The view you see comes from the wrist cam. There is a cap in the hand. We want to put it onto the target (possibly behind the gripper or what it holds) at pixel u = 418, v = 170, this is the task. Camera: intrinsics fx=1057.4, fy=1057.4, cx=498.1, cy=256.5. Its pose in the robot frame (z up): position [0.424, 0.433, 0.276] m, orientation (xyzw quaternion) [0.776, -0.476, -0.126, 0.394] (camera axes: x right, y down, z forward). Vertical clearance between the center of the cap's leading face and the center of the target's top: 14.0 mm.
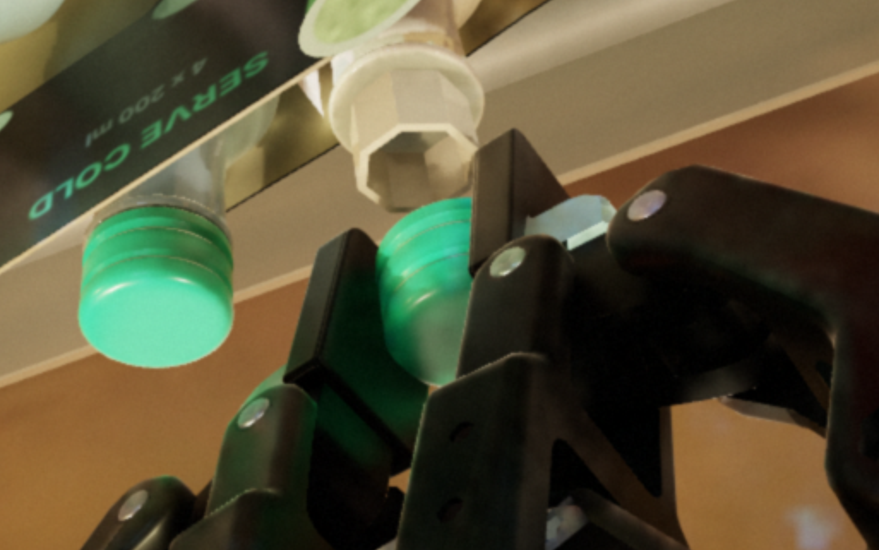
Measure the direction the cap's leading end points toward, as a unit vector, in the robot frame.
[-0.04, -0.03, -1.00]

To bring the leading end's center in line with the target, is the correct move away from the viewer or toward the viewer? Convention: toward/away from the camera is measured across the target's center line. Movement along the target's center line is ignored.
toward
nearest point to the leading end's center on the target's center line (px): (431, 233)
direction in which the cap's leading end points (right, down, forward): [-0.17, -0.70, 0.69]

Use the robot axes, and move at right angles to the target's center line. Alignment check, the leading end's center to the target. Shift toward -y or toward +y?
+y
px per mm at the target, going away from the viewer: 4.6

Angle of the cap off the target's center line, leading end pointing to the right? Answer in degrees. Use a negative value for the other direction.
0

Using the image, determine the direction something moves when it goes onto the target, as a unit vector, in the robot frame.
[0.00, 0.00, -1.00]
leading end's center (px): (456, 257)

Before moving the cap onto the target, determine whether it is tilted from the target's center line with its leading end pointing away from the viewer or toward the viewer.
away

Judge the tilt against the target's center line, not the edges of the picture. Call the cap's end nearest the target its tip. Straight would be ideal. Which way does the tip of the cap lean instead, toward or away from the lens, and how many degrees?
Away from the lens, 3°
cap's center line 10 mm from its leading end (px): (466, 304)
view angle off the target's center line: 43°
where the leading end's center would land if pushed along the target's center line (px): (443, 194)
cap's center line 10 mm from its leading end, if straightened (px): (467, 306)
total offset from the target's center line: 7 mm
